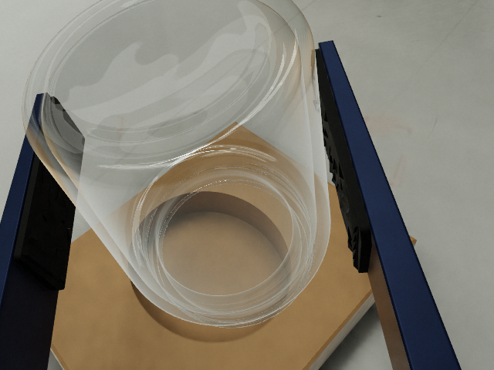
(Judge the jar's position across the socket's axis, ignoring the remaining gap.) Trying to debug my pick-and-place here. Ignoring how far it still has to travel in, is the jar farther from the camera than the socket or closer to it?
Closer
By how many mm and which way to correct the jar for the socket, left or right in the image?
9 mm left
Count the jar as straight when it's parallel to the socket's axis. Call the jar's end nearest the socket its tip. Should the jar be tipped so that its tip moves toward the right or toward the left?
Its tip should move toward the left.
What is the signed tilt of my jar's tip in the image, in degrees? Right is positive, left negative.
11°
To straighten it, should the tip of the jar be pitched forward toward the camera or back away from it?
The tip should be pitched forward toward the camera.
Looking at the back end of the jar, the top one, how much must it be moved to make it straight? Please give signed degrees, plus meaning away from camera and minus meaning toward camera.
+5°
